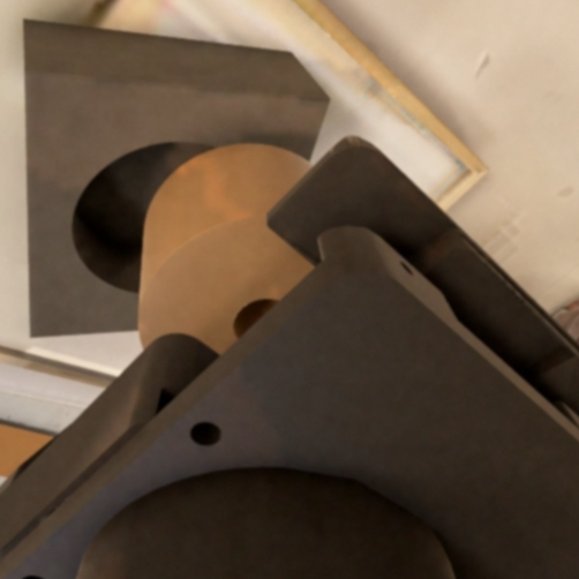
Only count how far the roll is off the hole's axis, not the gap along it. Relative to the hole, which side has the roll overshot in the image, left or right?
Right

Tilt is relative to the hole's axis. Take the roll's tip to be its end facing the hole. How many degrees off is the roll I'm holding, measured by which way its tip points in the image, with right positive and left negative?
7°

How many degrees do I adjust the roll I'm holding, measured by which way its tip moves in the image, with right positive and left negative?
-7°

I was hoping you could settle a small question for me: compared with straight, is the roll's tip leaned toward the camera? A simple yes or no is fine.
No

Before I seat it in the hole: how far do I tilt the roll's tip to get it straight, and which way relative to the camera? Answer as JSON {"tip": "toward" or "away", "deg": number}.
{"tip": "toward", "deg": 12}
